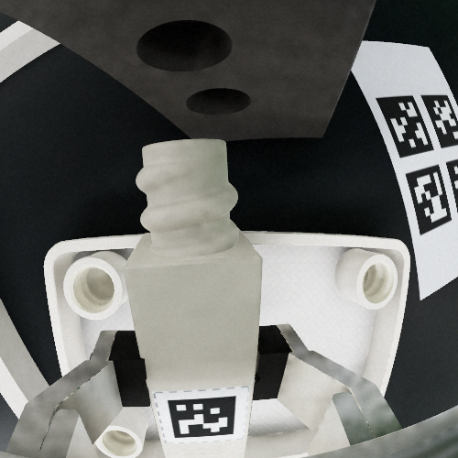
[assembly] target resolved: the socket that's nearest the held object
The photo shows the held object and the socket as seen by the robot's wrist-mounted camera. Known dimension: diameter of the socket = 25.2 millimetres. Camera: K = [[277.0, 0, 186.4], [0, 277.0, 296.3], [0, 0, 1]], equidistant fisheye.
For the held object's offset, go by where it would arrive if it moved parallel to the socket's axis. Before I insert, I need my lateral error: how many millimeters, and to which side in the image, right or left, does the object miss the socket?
1.7 mm, left

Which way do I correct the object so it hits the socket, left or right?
right

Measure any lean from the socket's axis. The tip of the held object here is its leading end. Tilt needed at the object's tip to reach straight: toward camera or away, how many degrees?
Away, 13°

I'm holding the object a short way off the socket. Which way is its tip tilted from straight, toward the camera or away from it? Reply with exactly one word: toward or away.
toward

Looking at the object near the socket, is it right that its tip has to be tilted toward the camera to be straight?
No
